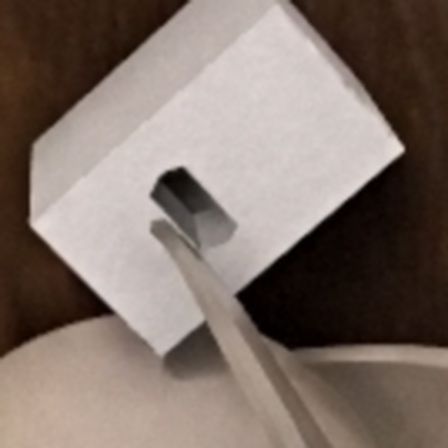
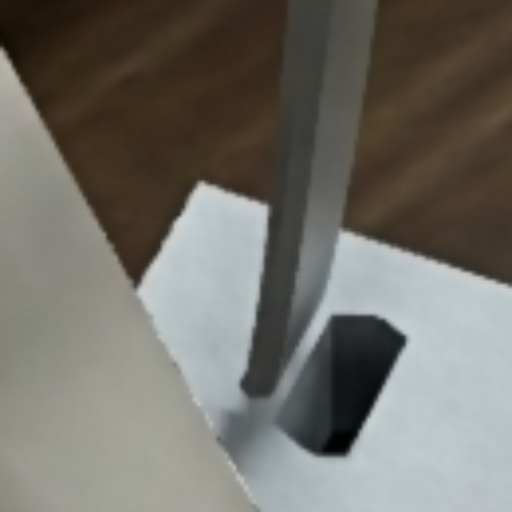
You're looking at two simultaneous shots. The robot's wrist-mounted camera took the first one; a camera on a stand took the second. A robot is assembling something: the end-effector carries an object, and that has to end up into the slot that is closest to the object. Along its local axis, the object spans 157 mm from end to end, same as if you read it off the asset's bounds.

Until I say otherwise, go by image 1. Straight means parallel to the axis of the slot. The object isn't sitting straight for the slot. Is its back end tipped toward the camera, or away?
Toward
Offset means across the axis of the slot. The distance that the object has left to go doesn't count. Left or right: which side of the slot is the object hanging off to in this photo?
left
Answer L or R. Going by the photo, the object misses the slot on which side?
L
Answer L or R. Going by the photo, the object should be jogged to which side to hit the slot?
R
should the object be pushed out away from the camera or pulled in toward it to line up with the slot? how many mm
pulled in toward the camera, 3.1 mm
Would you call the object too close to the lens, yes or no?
No
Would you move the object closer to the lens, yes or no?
Yes
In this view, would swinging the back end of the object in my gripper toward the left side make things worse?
No
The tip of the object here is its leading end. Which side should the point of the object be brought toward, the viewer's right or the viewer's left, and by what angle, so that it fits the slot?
The viewer's right, 6°
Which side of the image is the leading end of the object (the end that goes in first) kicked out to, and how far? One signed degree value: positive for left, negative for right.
6°
